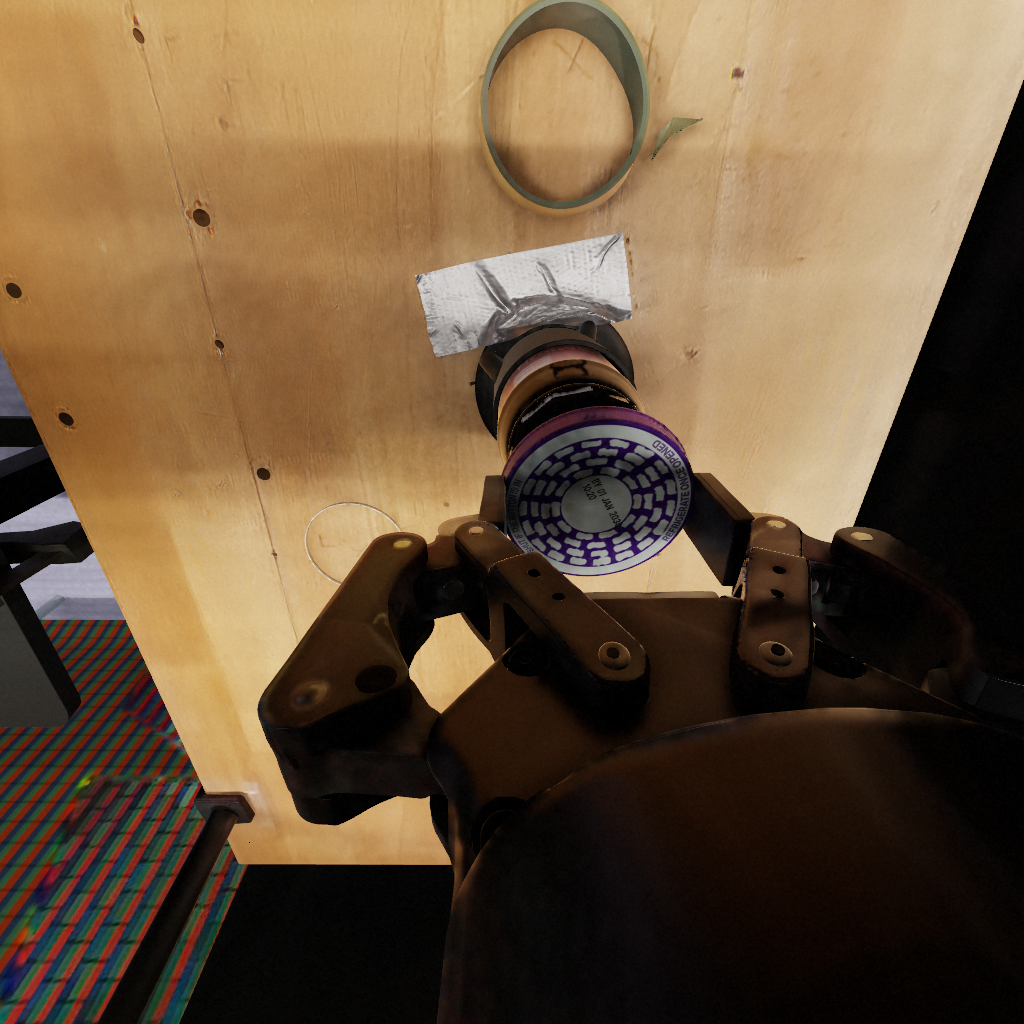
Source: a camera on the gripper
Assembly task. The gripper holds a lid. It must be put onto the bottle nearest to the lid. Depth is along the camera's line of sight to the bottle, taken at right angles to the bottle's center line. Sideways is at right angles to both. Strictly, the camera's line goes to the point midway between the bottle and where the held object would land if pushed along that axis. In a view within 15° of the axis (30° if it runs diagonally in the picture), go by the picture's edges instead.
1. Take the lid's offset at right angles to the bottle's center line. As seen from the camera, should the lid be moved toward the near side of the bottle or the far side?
far

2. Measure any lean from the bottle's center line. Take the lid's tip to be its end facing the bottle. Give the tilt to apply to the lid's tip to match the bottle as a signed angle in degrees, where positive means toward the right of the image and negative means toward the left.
-3.2°

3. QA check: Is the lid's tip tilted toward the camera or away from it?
The tip is tilted 9.0° toward the camera.

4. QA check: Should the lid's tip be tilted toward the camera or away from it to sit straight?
The tip should be tilted 9.0° away from the camera.

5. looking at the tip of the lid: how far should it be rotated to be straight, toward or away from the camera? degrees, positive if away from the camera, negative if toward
+9.0°
